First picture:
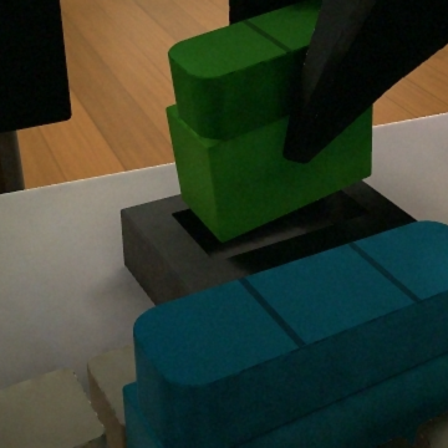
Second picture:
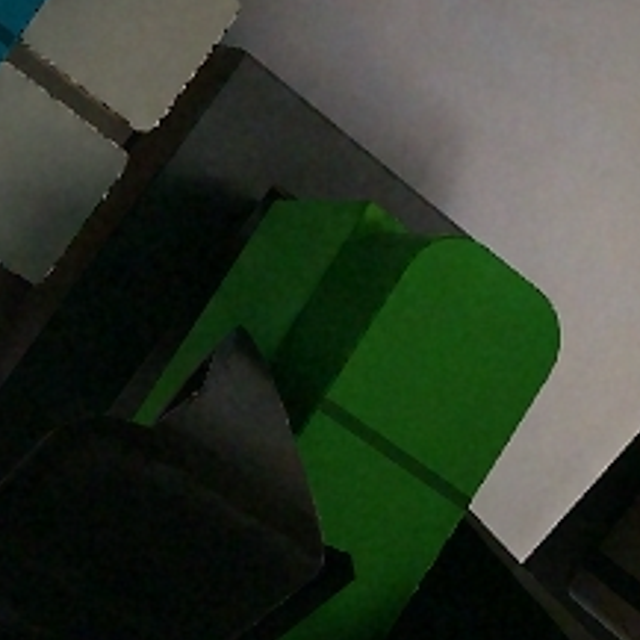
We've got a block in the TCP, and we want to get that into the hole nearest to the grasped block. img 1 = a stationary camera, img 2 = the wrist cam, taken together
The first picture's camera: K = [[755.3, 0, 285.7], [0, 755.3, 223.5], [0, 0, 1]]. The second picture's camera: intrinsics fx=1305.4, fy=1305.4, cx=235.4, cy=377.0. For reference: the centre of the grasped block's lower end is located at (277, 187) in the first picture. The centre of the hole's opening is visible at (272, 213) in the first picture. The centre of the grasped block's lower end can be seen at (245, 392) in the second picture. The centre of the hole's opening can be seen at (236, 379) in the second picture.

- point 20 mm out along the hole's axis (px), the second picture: (269, 413)
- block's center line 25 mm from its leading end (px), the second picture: (300, 415)
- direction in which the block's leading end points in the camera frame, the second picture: [-0.34, -0.13, 0.93]
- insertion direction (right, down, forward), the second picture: [-0.28, -0.29, 0.92]
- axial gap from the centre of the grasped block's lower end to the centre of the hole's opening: 12.3 mm
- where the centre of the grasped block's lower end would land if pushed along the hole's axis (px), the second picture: (226, 372)
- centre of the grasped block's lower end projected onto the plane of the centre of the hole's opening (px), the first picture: (275, 216)

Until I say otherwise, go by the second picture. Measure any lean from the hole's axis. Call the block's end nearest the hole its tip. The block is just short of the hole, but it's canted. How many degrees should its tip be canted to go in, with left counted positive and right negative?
-4°

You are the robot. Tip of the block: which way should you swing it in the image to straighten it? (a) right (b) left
a

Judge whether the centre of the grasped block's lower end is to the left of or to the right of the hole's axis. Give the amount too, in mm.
1.9 mm left

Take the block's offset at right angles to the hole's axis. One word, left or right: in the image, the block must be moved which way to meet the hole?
right

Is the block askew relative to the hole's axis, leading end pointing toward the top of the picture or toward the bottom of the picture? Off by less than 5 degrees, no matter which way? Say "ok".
down

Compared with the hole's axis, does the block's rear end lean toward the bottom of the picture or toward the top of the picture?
up

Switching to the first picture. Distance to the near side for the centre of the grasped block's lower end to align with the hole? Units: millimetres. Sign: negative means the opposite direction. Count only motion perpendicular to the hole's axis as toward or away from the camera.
-2.0
